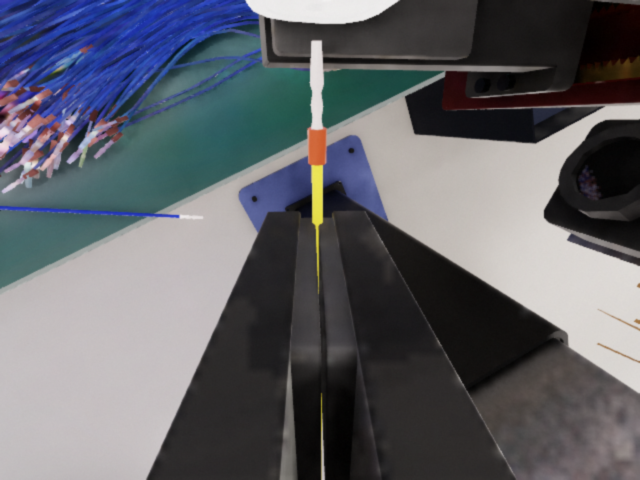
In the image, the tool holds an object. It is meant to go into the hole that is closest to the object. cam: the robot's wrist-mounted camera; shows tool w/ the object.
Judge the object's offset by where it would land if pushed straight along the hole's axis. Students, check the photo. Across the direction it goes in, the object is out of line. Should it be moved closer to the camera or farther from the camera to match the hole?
Closer
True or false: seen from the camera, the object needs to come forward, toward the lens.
True
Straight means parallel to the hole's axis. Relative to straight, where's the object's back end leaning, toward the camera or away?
It's leaning away from the camera.
